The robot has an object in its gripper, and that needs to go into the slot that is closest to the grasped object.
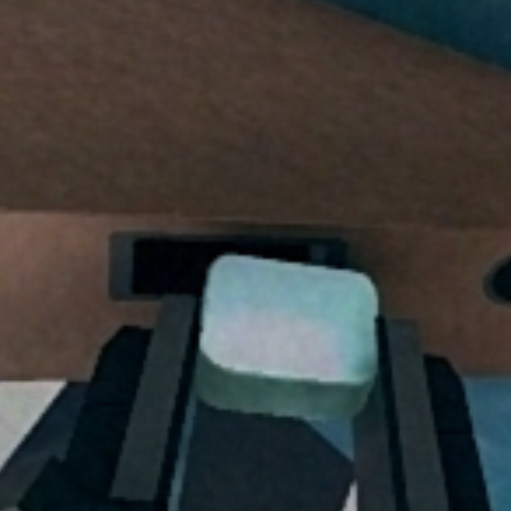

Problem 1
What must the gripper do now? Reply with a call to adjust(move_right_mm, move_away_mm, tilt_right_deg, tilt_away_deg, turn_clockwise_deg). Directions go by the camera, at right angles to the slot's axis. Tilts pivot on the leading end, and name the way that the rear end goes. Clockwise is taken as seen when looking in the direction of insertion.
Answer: adjust(-9.8, -0.5, 7, 5, -1)
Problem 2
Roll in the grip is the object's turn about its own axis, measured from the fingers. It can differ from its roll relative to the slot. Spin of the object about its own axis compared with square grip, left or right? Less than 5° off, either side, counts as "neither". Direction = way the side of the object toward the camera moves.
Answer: neither
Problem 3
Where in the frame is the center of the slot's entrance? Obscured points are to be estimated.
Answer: (229, 270)
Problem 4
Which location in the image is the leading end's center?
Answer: (290, 283)
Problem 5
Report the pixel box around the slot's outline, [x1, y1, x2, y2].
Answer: [130, 238, 328, 298]
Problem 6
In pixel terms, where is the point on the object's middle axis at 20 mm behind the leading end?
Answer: (283, 385)
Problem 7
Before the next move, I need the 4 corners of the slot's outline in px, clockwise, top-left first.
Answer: (132, 238), (328, 245), (314, 298), (130, 294)
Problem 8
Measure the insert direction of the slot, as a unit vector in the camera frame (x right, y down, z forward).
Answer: [-0.14, -0.66, 0.73]
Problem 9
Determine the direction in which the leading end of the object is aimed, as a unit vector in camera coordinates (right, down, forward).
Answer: [-0.03, -0.60, 0.80]
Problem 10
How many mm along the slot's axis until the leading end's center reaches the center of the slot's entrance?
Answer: 3.5 mm
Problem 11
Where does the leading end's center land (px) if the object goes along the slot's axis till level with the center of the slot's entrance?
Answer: (289, 267)
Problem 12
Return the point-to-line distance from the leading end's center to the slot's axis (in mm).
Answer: 9.8 mm
